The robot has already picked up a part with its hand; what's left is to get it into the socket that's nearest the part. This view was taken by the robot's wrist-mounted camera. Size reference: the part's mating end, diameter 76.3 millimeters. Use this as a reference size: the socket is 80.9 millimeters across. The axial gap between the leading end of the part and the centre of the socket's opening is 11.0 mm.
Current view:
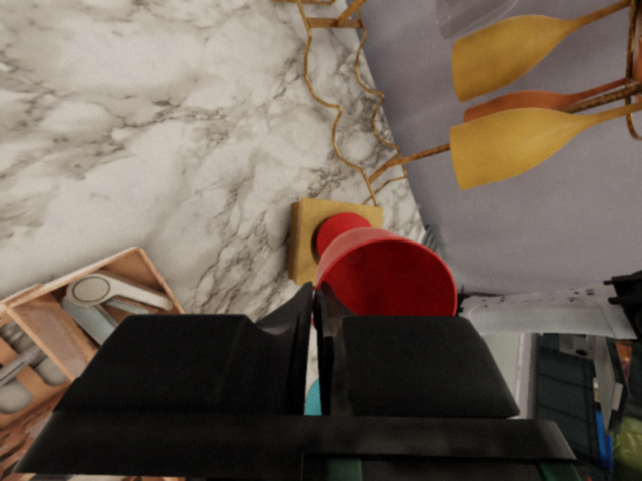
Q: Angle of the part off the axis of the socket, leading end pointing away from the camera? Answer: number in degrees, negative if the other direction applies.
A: 11
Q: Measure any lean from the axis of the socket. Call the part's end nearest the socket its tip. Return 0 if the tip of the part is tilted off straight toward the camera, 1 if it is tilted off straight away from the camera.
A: 1
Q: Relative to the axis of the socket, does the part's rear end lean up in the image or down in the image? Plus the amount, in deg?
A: down, 13°
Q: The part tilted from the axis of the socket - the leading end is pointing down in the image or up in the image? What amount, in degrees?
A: up, 13°
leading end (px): [346, 242]
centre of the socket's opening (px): [340, 245]
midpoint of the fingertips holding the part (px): [317, 279]
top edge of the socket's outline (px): [342, 214]
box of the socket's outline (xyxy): [310, 214, 368, 275]
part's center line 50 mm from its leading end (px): [352, 253]
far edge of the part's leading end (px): [375, 245]
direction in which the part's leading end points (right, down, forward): [-0.03, -0.23, 0.97]
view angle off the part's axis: 16°
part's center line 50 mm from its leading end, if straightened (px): [361, 242]
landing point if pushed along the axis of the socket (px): [343, 242]
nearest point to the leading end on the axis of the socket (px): [343, 245]
